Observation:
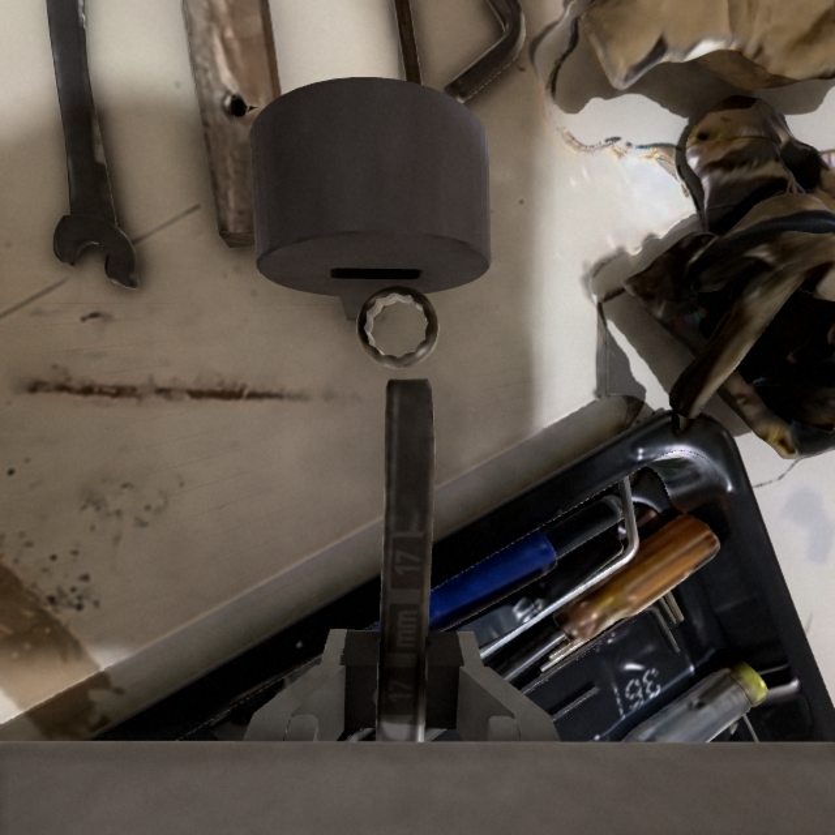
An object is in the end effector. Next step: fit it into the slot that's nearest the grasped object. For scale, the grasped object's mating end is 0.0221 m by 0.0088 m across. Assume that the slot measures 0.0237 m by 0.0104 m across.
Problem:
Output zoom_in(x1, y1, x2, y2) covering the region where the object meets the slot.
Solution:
zoom_in(140, 130, 550, 540)
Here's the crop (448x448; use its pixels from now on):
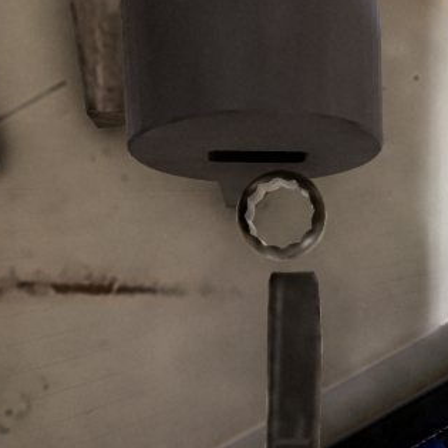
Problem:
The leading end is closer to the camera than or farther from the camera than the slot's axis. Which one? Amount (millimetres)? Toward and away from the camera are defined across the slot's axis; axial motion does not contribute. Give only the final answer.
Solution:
farther, 4 mm
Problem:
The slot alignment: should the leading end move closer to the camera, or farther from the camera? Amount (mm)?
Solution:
closer, 4 mm
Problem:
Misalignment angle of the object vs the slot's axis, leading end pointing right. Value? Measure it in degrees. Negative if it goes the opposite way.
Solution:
4
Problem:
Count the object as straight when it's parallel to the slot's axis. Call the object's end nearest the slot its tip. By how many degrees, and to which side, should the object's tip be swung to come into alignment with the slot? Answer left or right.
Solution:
4 degrees, left
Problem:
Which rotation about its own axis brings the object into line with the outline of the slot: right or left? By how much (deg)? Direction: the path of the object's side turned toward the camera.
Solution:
right, 16 degrees
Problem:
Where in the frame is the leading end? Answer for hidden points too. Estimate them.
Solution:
(282, 171)
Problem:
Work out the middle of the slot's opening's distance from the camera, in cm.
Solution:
11.8 cm
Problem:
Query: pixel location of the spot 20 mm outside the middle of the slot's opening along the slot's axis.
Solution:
(262, 241)
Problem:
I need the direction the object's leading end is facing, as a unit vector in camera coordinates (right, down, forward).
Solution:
[0.03, -1.00, -0.05]
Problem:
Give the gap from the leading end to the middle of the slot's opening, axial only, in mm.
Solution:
3 mm
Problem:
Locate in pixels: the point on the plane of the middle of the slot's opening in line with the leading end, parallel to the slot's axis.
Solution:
(282, 161)
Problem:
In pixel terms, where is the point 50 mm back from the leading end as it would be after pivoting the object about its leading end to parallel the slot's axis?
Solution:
(290, 370)
